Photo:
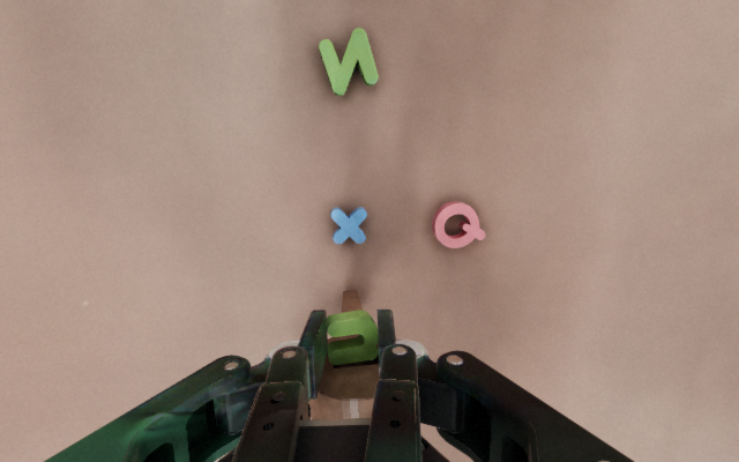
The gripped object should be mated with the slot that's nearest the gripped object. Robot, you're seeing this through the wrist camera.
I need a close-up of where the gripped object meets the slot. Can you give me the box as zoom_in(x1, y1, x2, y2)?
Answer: zoom_in(290, 310, 410, 430)
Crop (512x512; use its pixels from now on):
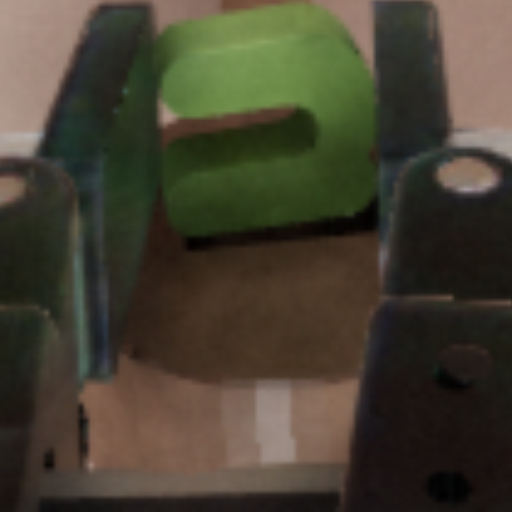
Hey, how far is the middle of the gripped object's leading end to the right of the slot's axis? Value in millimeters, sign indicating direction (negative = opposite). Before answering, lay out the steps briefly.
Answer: Leading end at [275, 208], slot at [289, 215]
Gap along the axis ≈ 2.4 mm
Pushed straight in, it lands at [276, 225]
Its miss has a component of 13.4 px to the left
Scale that way ≈ 8.62 px/mm
Offset = 13.4 / 8.62 = 1.6 mm
Answer: -1.6
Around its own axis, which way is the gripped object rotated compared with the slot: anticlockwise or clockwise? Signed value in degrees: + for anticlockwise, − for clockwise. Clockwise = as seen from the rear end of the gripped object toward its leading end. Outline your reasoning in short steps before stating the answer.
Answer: Across its leading end, its midline runs from [183, 226] to [364, 190]
Matched to the slot, that would run from [182, 219] to [367, 196]
So it's rolled about 8° anticlockwise
Answer: 8
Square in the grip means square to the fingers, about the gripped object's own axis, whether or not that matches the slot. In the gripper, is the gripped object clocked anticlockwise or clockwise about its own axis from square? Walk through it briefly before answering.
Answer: Across its leading end, its midline runs from [183, 226] to [364, 190]
Square in the fingers, that would run from [183, 214] to [367, 201]
So it's rolled about 13° anticlockwise
Answer: anticlockwise
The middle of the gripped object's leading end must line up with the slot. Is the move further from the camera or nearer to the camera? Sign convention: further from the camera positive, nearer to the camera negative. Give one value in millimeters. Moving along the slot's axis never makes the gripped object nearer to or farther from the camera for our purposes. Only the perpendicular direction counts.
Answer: 1.7
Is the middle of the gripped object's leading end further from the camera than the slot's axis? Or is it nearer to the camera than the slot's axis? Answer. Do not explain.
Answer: nearer
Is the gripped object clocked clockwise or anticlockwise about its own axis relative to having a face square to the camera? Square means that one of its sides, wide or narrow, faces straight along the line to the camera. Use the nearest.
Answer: anticlockwise
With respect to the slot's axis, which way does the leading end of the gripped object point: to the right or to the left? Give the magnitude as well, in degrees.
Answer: 2° right
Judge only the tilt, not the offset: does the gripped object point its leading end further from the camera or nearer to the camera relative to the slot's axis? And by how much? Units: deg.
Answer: 1° nearer
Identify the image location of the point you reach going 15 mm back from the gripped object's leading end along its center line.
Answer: [265, 90]
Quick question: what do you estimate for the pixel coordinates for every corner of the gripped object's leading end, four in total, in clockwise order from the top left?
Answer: [179, 205], [355, 170], [374, 211], [188, 249]
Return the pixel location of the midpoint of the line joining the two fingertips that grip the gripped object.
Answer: [275, 89]
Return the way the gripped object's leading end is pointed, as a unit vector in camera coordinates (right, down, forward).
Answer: [0.07, 0.97, 0.23]
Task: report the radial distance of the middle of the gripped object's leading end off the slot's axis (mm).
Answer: 2.3
